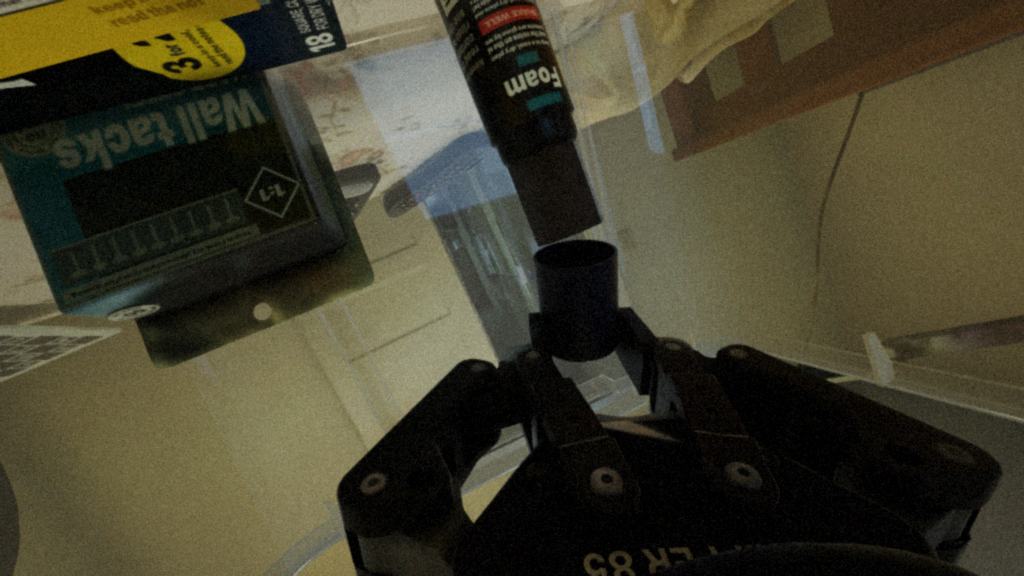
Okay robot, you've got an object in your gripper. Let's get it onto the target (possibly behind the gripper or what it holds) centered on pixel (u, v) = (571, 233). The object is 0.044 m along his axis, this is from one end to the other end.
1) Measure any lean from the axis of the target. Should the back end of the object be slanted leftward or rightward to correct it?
It should be slanted rightward.

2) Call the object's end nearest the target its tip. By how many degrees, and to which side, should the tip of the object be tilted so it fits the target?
15° to the left

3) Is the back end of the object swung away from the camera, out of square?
Yes

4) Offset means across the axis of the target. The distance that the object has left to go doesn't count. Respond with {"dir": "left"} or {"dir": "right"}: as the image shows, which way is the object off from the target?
{"dir": "left"}

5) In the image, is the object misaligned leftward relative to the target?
Yes
